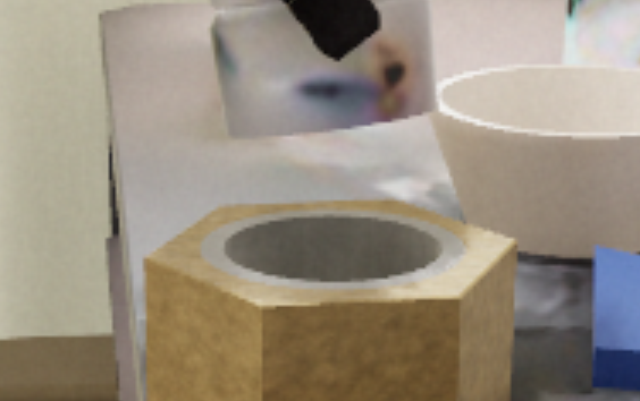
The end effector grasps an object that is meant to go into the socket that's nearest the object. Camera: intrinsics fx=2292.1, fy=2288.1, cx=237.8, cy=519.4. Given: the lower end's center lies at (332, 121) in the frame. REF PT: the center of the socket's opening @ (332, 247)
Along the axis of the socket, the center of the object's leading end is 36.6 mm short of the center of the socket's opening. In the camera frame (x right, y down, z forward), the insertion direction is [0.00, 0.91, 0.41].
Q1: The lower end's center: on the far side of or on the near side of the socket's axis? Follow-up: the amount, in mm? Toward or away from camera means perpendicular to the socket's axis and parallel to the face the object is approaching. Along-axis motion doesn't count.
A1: Can't tell exactly from this view: somewhere between 3.0 mm to the near side and 11.0 mm to the far side. I'd look again from closer, or from another side.
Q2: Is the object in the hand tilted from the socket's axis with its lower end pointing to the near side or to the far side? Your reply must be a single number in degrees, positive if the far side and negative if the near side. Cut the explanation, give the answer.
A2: -9
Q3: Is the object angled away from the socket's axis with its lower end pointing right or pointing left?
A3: Right
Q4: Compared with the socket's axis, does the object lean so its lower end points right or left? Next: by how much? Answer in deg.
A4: Right, 8°
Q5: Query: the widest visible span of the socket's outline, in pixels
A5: 218 px
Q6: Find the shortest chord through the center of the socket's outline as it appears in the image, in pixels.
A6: 66 px
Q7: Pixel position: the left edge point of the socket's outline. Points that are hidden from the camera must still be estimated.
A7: (223, 246)
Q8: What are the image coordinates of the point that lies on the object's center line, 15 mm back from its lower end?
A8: (326, 67)
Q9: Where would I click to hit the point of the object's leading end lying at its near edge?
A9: (329, 131)
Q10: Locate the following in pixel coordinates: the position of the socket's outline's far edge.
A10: (332, 215)
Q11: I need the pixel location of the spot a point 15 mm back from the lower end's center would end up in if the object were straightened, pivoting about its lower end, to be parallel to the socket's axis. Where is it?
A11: (333, 68)
